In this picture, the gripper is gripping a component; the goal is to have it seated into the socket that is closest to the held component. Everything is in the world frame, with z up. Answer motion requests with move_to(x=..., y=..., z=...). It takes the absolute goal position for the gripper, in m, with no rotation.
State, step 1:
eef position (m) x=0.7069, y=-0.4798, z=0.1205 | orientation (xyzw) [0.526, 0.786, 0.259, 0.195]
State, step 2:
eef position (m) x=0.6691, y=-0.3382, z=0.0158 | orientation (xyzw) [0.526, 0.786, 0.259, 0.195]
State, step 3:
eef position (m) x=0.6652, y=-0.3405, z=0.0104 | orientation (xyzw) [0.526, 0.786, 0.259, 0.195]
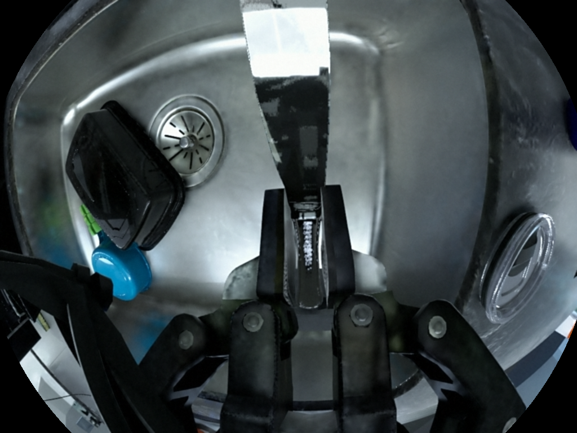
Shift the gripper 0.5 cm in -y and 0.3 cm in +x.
move_to(x=0.6682, y=-0.3455, z=0.0104)
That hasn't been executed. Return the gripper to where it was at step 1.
move_to(x=0.7069, y=-0.4798, z=0.1205)
